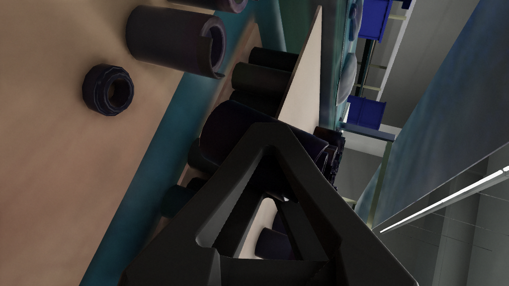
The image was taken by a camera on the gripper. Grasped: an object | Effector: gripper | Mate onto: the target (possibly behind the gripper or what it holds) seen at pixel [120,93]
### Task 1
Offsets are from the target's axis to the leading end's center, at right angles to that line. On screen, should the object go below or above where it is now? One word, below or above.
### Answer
above

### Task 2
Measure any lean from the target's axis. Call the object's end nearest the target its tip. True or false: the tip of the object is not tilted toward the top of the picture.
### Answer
False

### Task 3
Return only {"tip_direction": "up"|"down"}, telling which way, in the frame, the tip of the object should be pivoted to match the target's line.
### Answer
{"tip_direction": "down"}

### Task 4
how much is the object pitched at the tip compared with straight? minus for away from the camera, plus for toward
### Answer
-5°

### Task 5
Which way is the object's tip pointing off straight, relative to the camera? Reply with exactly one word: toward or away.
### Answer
away

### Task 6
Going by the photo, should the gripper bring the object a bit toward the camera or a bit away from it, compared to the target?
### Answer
A bit toward the camera, 10 mm.
